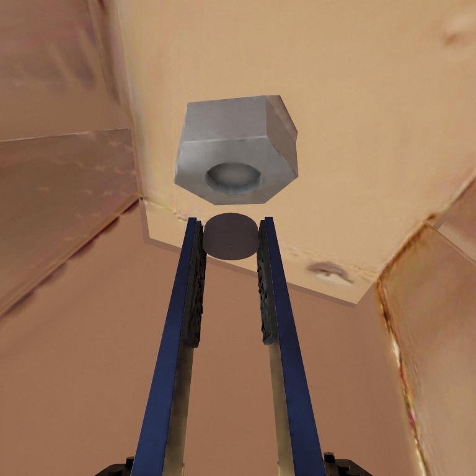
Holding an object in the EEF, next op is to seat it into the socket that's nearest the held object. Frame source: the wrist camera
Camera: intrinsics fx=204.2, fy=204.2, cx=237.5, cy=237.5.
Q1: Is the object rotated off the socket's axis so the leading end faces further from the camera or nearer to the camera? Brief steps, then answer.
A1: If it were straight, the object would be seen about 71° from end-on
It's seen about 54° from end-on
Its back end leans 71 - 54 = 17° nearer to the camera, so its leading end points further from the camera
Answer: Further

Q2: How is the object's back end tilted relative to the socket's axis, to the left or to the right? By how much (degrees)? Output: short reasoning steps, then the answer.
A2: Leading end at [231, 229]
10 mm back along its center line: [231, 246]
If it were straight, that would be at [230, 248]
The difference has a component of 0.3 px to the right
At about 1.99 px/mm, that's 0.3 / 1.99 = 0.2 mm
Its back end leans asin(0.2 / 10) = 1° that way, so its leading end points to the left
Answer: 1 deg right

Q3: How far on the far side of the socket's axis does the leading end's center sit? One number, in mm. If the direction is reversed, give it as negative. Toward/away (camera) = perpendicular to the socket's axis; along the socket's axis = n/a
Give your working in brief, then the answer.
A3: Leading end at [231, 229], socket at [233, 180]
Gap along the axis ≈ 29.7 mm
Pushed straight in, it lands at [232, 180]
Its miss has a component of 0.3 px nearer to the camera
Scale that way ≈ 0.99 px/mm
Offset = 0.3 / 0.99 = 0.3 mm
Answer: -0.3

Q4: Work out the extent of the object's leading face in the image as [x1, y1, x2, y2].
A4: [204, 212, 257, 244]

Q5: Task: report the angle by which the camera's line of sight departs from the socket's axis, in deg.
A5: 57
